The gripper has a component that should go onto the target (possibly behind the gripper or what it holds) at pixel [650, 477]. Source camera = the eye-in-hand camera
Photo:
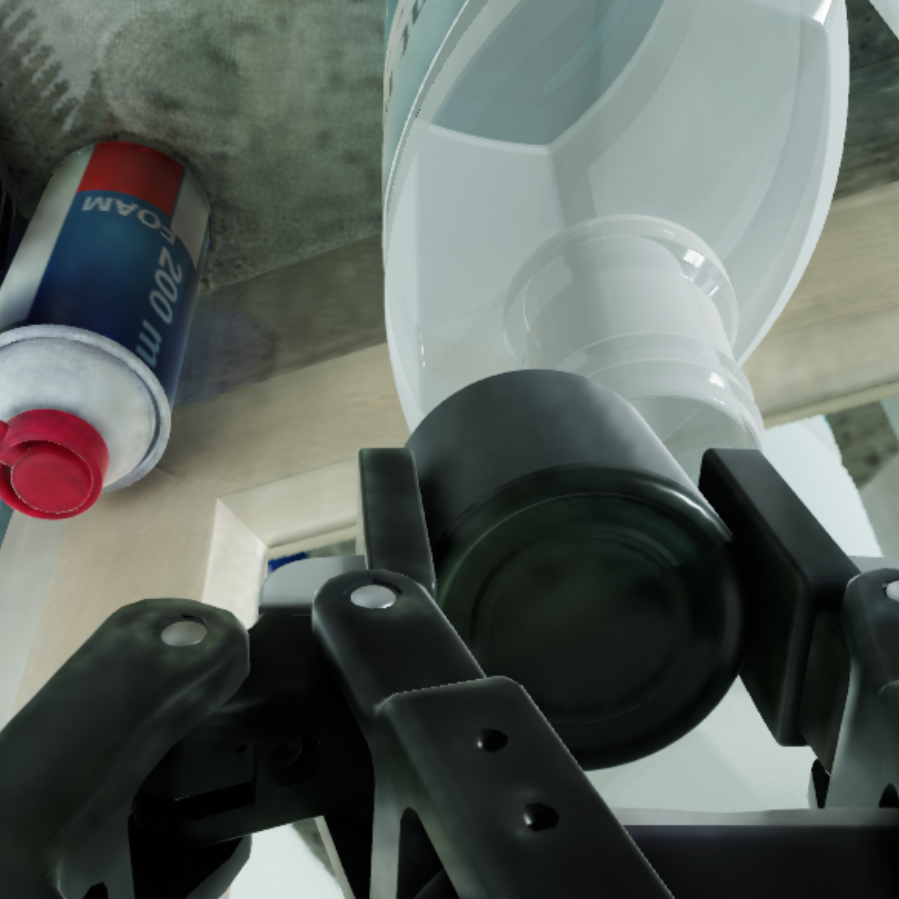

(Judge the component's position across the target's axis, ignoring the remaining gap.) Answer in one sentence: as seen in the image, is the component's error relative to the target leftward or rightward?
Its error is leftward.
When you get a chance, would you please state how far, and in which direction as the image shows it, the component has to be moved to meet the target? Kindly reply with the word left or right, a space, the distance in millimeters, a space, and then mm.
right 19 mm
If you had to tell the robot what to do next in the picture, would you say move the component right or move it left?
I'd say move it right.
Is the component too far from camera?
No
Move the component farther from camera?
Yes
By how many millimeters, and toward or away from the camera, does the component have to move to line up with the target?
7 mm away from the camera.
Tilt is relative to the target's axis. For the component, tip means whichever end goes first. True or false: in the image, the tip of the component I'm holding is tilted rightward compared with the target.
False
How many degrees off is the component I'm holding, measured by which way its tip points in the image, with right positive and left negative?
-8°
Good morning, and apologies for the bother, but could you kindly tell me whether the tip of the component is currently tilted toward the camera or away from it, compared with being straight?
Away
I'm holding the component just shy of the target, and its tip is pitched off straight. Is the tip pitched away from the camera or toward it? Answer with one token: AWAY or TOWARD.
AWAY
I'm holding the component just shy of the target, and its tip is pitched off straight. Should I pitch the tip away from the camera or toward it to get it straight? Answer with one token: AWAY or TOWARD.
TOWARD
